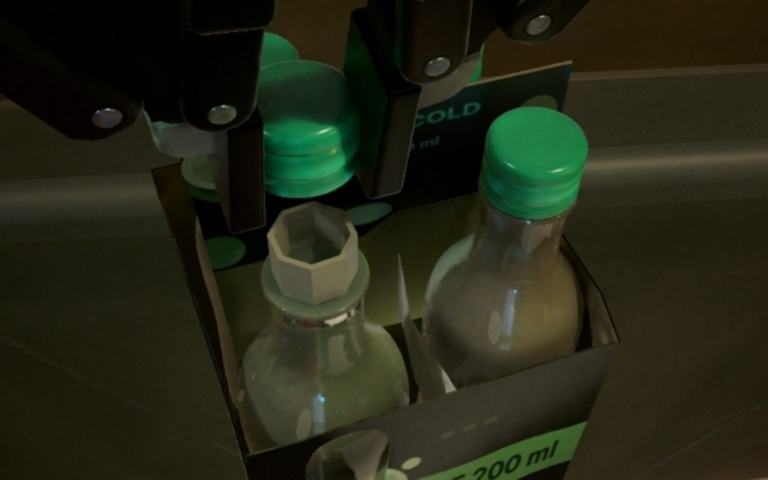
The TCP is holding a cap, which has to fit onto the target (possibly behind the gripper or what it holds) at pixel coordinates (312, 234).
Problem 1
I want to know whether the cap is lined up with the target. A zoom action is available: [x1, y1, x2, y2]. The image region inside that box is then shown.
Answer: [180, 50, 440, 310]
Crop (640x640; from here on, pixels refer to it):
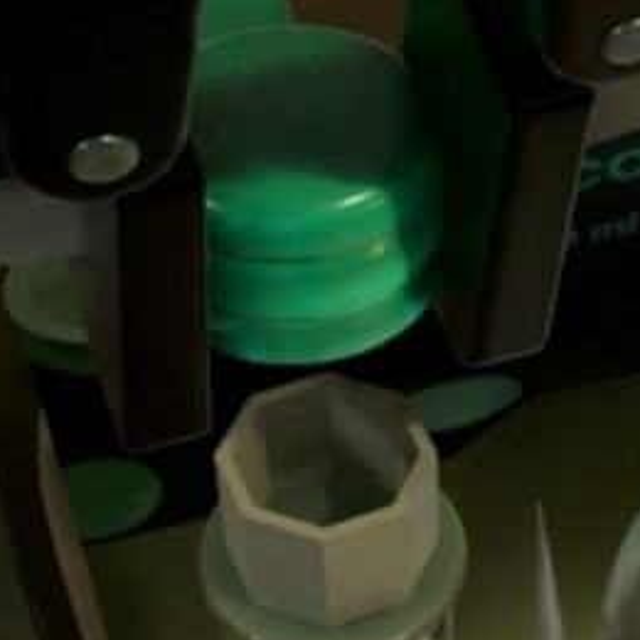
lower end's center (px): (298, 262)
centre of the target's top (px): (325, 453)
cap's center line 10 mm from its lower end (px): (291, 173)
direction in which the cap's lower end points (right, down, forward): [-0.01, 0.67, 0.75]
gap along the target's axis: 21 mm
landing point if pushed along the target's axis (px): (308, 421)
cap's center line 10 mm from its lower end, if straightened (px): (292, 176)
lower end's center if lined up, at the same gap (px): (316, 294)
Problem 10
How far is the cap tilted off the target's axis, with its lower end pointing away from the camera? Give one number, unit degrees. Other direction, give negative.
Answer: -2
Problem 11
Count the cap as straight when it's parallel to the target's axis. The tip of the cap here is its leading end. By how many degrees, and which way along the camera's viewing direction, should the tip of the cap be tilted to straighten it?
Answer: 2° away from the camera
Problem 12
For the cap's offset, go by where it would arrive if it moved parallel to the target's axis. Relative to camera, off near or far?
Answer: Far
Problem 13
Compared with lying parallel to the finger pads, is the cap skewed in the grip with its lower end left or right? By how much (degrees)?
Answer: right, 1 deg
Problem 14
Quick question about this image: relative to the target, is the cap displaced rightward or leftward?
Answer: It's displaced leftward.
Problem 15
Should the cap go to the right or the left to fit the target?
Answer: It should go to the right.
